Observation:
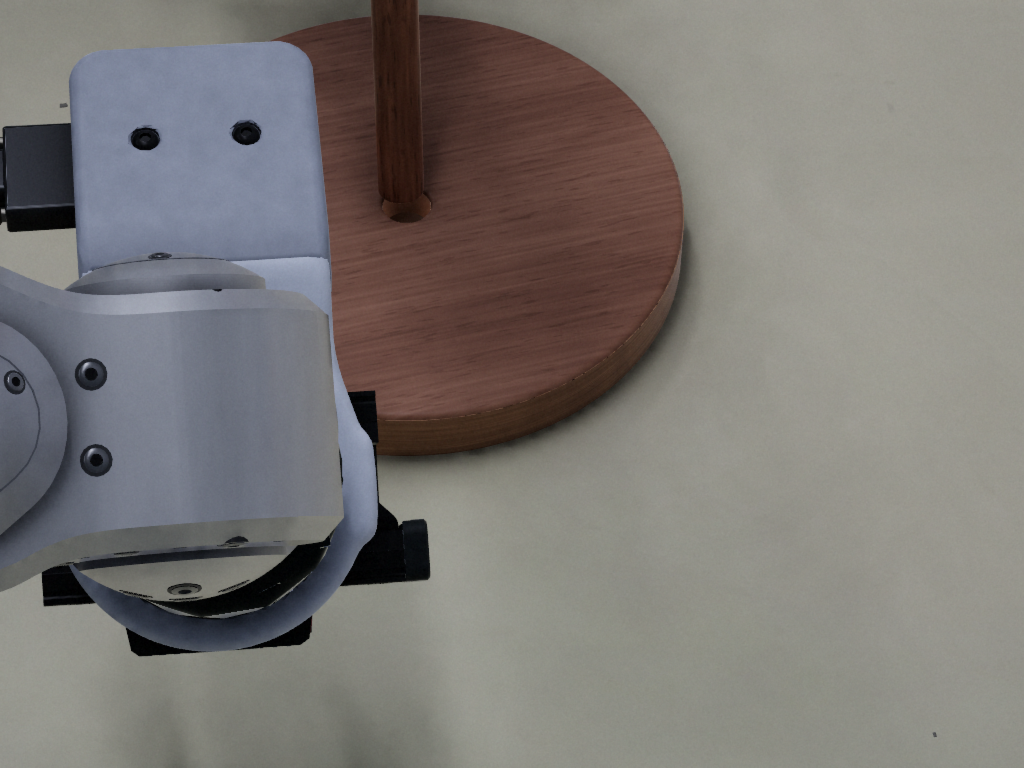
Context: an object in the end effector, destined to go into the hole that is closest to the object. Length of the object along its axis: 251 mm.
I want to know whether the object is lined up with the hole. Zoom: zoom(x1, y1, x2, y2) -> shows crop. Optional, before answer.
zoom(300, 50, 480, 230)
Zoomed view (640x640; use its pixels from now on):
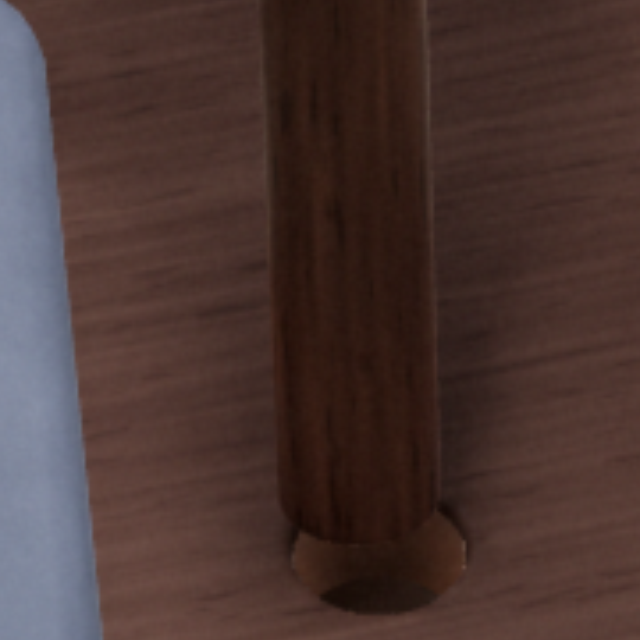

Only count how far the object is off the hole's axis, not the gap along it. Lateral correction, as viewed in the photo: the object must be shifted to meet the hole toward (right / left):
Right

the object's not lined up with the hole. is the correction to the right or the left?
to the right

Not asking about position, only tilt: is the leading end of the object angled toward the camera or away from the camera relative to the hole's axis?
Toward

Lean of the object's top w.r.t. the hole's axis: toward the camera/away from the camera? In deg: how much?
Away, 10°

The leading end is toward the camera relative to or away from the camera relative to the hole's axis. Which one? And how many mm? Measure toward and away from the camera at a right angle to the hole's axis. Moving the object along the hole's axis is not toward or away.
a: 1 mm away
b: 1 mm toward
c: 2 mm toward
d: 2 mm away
a

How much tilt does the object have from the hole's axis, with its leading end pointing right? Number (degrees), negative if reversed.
1
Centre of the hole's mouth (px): [379, 547]
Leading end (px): [359, 501]
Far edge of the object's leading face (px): [359, 453]
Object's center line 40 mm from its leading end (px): [343, 47]
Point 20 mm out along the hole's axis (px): [378, 357]
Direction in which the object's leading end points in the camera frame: [0.01, 0.77, 0.64]
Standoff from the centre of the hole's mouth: 4 mm
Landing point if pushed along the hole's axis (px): [359, 538]
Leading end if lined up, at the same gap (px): [379, 510]
